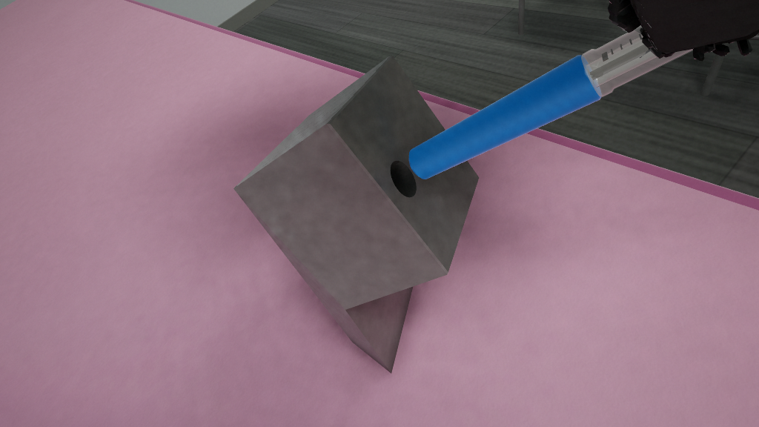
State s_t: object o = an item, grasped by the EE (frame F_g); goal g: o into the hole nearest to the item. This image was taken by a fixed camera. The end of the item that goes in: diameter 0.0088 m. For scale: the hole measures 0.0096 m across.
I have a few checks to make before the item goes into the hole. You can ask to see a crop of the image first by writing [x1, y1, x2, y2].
[350, 20, 590, 260]
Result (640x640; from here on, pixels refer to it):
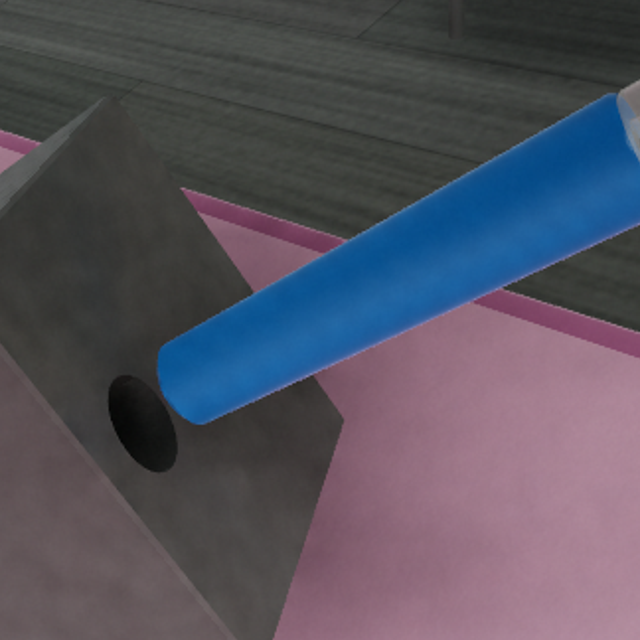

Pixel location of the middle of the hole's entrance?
[143, 423]

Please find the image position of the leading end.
[178, 387]

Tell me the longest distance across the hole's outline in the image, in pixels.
106

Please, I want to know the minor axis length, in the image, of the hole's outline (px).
56

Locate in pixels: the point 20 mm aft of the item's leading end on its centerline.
[378, 285]

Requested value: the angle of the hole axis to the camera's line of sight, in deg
59

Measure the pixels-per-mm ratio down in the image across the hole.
11.0

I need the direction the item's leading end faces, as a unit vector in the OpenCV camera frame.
[-0.74, 0.35, 0.57]

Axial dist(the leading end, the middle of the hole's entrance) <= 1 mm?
no

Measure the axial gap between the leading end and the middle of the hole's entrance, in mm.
5.3

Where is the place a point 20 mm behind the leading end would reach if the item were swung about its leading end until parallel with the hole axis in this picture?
[375, 282]

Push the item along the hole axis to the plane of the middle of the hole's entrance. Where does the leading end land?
[133, 411]

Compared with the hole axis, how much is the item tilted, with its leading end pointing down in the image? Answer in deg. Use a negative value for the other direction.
-1

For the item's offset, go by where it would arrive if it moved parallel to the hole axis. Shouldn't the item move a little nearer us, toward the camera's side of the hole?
No

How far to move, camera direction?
0.6 mm away from the camera.

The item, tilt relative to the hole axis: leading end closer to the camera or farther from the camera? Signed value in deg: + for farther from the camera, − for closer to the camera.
-1

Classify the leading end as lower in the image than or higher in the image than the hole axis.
higher
